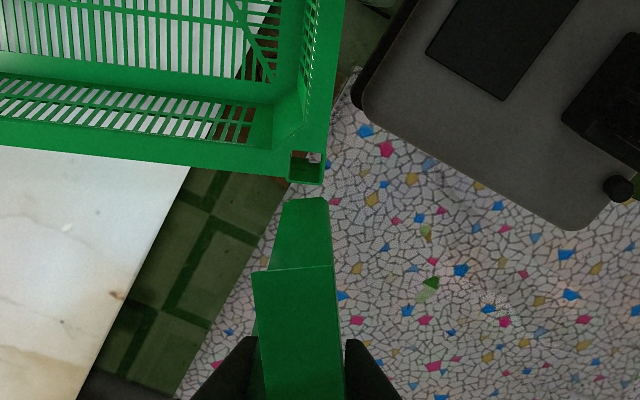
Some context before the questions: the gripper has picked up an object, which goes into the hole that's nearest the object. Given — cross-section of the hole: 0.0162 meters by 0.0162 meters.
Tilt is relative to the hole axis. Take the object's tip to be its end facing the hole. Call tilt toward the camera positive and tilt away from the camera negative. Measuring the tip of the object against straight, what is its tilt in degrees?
-13°
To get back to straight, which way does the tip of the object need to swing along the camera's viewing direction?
Toward the camera
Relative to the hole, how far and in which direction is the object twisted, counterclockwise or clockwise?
It's twisted 12° counterclockwise.
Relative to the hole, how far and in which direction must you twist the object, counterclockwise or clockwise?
Twist it 12° clockwise.
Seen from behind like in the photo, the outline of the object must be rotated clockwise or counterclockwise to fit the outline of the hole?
clockwise
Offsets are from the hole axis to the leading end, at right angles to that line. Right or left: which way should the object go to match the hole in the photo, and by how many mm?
Left, 3.0 mm
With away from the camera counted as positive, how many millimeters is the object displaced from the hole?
10.9 mm
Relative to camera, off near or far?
Far
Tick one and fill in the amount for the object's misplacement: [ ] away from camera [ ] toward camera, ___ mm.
Away from camera, 10.9 mm
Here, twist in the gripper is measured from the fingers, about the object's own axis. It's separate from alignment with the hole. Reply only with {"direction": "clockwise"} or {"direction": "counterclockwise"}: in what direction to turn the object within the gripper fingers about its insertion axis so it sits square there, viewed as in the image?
{"direction": "clockwise"}
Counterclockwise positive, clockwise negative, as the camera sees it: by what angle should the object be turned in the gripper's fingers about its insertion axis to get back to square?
-7°
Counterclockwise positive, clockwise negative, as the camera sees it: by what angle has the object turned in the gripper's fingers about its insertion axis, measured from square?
7°
